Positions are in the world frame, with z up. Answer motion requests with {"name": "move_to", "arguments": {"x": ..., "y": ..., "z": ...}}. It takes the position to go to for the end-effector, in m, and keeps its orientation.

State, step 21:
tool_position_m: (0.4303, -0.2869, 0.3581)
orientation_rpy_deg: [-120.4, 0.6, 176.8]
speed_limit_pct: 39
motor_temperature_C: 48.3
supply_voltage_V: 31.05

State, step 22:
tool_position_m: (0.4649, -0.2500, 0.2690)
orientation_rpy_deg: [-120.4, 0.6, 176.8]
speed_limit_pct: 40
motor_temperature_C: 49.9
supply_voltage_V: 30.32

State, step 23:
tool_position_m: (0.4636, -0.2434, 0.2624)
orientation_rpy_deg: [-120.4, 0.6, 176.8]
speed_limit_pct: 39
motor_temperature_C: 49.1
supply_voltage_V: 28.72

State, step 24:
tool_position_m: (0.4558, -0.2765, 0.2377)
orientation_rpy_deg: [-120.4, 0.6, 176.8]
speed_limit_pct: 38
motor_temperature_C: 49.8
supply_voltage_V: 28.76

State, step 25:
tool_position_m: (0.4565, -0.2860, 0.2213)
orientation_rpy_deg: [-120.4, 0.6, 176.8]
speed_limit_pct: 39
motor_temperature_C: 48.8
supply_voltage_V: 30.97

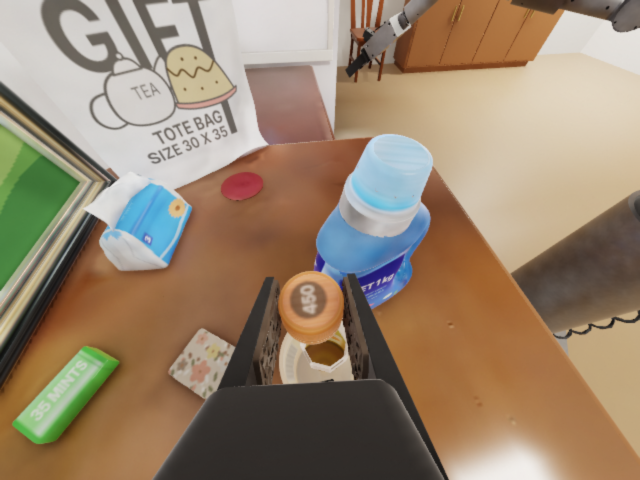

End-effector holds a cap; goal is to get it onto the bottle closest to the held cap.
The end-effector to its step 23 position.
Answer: {"name": "move_to", "arguments": {"x": 0.4636, "y": -0.2434, "z": 0.2624}}

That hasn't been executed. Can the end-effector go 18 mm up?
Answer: {"name": "move_to", "arguments": {"x": 0.4565, "y": -0.2860, "z": 0.2393}}
